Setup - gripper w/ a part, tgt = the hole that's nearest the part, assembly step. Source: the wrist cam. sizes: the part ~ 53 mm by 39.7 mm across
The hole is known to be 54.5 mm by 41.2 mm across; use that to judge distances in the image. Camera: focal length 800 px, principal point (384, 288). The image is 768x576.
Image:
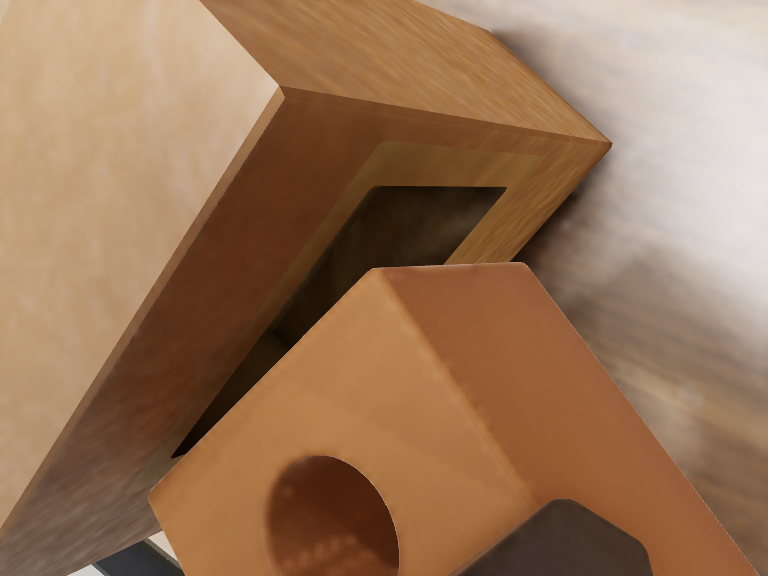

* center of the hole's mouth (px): (346, 317)
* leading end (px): (339, 372)
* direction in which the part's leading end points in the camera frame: [-0.53, -0.79, 0.32]
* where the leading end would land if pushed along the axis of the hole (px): (309, 337)
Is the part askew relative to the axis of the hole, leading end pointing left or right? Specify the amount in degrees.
8 degrees right
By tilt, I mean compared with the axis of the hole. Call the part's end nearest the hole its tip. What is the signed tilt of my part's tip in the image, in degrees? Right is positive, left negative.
8°
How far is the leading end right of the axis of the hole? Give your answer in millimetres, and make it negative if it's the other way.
-6
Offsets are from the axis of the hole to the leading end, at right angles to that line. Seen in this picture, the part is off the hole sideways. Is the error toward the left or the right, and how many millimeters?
Toward the left, 6 mm
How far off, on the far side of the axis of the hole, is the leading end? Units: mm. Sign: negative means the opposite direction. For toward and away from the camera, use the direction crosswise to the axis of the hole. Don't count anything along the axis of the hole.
-4
